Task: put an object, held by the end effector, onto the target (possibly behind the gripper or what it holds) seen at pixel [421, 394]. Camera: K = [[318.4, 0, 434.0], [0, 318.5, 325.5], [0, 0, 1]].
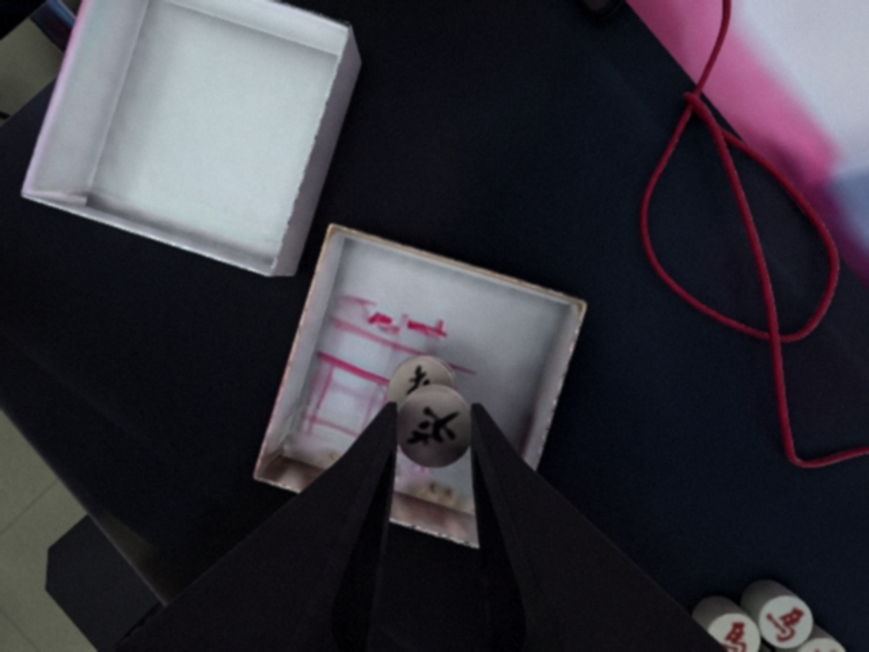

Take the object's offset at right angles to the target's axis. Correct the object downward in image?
No
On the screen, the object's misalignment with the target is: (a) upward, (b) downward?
(b) downward
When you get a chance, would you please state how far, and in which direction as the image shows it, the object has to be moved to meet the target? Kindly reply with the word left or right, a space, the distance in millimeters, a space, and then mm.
left 5.2 mm
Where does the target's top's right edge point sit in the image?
[455, 394]
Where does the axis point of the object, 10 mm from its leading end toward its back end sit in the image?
[434, 429]
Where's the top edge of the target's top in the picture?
[421, 359]
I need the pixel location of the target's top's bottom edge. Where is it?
[421, 428]
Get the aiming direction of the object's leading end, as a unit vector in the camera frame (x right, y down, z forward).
[0.01, -0.02, 1.00]
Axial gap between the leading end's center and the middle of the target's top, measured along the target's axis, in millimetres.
Unclear from nearly end-on: about 4 to 18 mm. A look from the side would help.
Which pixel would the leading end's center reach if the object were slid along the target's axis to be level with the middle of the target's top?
[434, 415]
